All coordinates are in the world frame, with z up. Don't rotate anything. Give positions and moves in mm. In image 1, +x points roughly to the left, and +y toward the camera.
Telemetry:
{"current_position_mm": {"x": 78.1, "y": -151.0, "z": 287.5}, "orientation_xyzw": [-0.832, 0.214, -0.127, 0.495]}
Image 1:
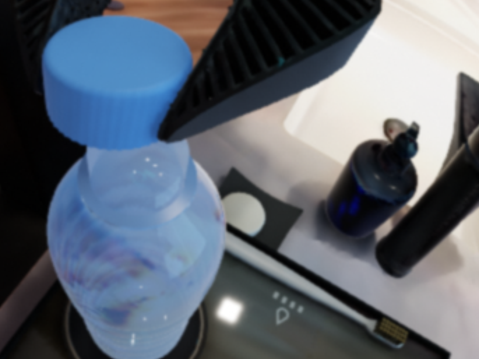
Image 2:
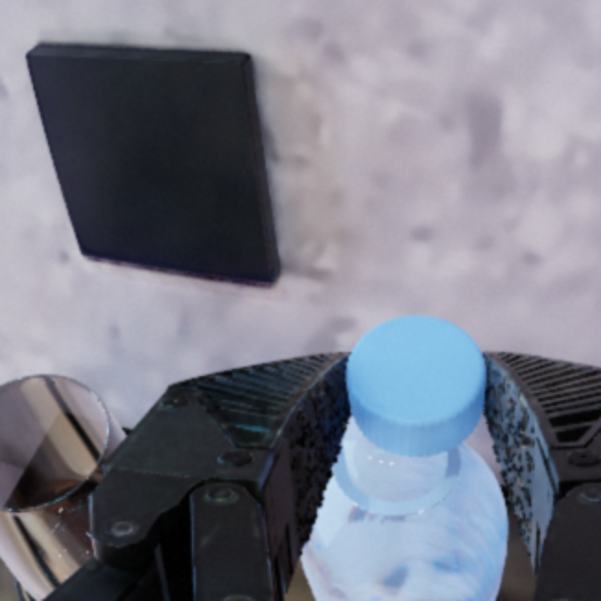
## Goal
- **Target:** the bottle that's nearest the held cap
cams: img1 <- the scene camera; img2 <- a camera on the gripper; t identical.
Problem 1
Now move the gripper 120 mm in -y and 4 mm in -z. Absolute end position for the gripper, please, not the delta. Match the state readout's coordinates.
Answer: {"x": 78.1, "y": -271.0, "z": 283.5}

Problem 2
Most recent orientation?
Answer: [-0.832, 0.214, -0.127, 0.495]
